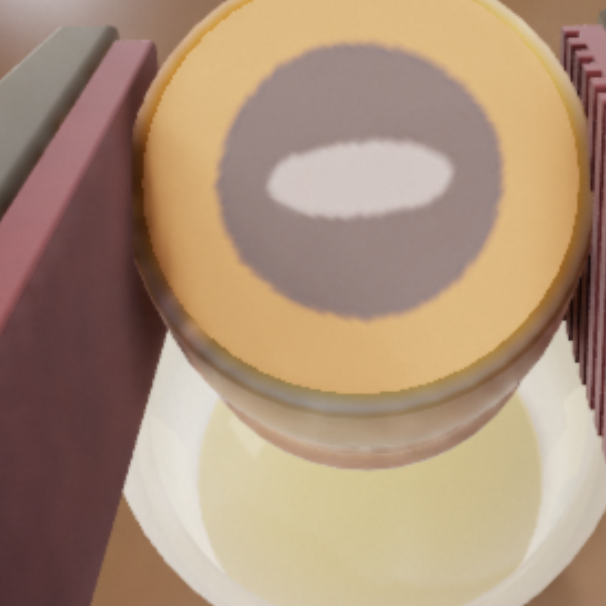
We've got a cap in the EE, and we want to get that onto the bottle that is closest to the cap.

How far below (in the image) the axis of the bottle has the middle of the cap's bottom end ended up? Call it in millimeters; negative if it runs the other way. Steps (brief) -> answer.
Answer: Bottom at (363, 234), bottle at (365, 277)
Gap along the axis ≈ 28.8 mm
Pushed straight on, it lands at (364, 321)
Its miss has a component of 44.7 px toward the bottom of the picture
Scale that way ≈ 10.45 px/mm
Offset = 44.7 / 10.45 = 4.3 mm
Answer: 4.3

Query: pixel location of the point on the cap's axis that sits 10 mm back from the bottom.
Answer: (360, 195)

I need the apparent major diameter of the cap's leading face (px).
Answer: 433 px

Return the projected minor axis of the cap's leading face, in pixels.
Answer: 417 px

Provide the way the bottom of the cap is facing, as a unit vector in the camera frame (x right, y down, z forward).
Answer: [0.03, 0.13, 0.99]

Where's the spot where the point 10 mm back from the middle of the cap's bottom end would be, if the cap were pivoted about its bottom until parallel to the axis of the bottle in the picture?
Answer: (362, 193)

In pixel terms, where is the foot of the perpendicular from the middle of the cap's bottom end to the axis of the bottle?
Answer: (364, 179)
